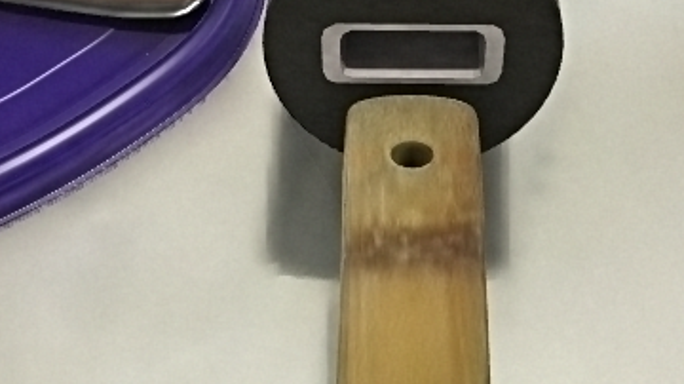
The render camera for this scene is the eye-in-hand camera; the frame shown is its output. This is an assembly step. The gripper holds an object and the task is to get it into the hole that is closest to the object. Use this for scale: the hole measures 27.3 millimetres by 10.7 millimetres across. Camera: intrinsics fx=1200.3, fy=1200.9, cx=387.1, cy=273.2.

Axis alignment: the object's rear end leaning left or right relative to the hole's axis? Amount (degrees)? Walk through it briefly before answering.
Leading end at (411, 108)
50 mm back along its center line: (411, 292)
If it were straight, that would be at (410, 296)
The difference has a component of 1.8 px right
At about 6.14 px/mm, that's 1.8 / 6.14 = 0.3 mm
Its rear end leans asin(0.3 / 50) = 0° that way
=> 0°
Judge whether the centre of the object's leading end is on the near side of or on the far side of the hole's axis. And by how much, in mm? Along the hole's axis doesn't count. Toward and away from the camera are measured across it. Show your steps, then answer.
Leading end at (411, 108), hole at (412, 54)
Gap along the axis ≈ 3.3 mm
Pushed straight in, it lands at (411, 97)
Its miss has a component of 42.9 px to the far side
Scale that way ≈ 4.28 px/mm
Offset = 42.9 / 4.28 = 10.0 mm
=> far side, 10.0 mm
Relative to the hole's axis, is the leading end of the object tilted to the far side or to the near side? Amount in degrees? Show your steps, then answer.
If it were straight, the object would be seen about 38° from end-on
It's seen about 37° from end-on
Its rear end leans 38 - 37 = 1° to the near side, so its leading end points to the far side
=> far side, 1°
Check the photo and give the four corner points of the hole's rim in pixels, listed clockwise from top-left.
(339, 29), (487, 31), (483, 78), (341, 77)
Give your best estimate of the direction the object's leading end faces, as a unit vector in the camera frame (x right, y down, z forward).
[0.01, -0.70, 0.71]
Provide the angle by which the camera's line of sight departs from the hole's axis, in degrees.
35°
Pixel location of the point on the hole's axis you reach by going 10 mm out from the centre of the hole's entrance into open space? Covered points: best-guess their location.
(412, 86)
